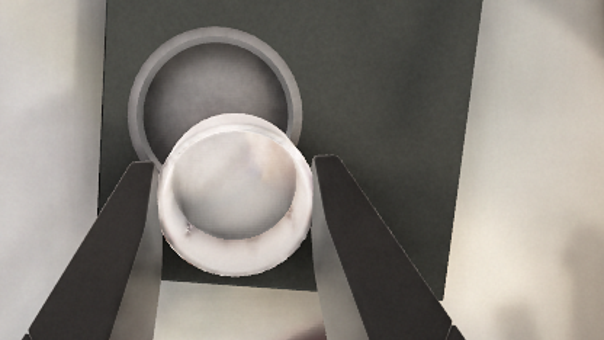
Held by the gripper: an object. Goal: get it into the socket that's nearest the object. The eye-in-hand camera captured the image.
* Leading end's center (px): (234, 180)
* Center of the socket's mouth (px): (214, 116)
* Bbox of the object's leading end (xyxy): [166, 112, 302, 242]
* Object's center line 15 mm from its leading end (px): (235, 204)
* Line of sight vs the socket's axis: 1°
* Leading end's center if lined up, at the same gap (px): (214, 116)
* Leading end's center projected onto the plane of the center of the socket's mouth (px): (233, 176)
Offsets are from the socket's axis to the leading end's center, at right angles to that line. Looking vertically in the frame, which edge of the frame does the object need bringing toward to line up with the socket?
The top edge
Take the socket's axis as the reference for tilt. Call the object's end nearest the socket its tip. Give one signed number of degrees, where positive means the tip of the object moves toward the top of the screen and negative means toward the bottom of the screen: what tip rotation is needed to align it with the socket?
-10
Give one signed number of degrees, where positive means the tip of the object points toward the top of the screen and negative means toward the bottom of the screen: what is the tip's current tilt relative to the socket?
10
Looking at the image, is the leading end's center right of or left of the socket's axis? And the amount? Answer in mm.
Right, 4.0 mm
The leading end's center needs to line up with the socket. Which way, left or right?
Left
